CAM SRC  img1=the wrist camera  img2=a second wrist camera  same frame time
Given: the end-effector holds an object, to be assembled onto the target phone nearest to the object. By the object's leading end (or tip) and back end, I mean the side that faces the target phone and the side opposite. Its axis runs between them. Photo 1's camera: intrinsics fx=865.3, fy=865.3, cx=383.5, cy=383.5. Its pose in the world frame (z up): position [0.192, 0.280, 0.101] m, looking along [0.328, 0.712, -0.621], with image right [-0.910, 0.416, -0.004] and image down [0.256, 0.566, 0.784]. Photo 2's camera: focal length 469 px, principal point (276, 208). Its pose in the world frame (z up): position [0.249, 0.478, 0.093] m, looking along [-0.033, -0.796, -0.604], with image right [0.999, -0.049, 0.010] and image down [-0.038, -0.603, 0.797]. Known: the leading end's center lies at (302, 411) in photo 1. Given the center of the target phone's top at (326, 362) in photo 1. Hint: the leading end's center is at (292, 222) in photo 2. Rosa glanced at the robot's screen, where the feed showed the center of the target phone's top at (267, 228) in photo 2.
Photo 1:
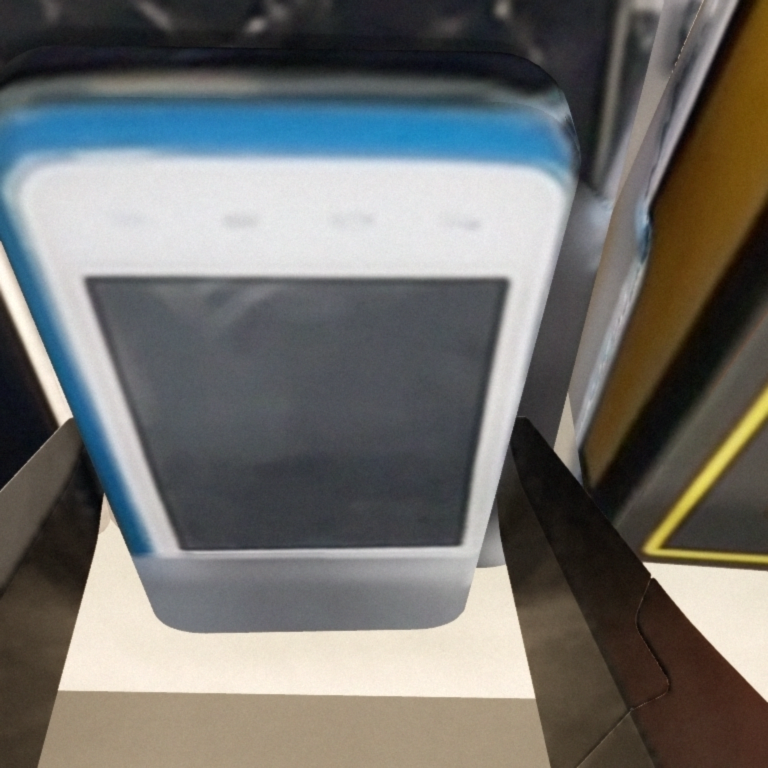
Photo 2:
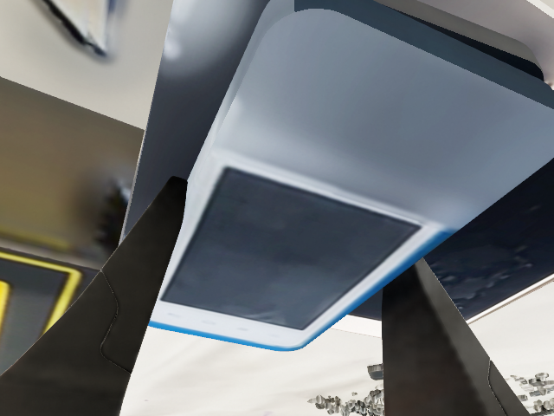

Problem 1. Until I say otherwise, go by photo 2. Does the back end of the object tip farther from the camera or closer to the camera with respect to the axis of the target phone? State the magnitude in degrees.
closer, 1°

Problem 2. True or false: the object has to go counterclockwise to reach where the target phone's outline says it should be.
True.

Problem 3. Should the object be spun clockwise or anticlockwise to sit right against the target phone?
anticlockwise

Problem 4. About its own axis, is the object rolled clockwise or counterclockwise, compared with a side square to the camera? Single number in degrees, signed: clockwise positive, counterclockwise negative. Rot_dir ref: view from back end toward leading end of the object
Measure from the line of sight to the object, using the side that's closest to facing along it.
25

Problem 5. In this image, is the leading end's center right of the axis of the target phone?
yes

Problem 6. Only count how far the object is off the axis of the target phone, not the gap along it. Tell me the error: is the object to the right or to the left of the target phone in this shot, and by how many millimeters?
To the right, 7.1 millimeters

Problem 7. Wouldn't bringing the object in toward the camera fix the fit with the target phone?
No

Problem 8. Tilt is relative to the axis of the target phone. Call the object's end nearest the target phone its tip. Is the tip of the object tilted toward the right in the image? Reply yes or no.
yes
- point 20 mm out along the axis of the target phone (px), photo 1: (319, 475)
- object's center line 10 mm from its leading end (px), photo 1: (300, 465)
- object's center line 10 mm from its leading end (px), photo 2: (292, 254)
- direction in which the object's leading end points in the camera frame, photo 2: [0.03, -0.79, 0.62]
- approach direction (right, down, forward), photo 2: [-0.01, -0.80, 0.60]
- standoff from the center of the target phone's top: 2.6 mm
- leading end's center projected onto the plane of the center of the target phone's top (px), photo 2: (292, 214)
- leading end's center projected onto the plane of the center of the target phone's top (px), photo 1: (303, 398)
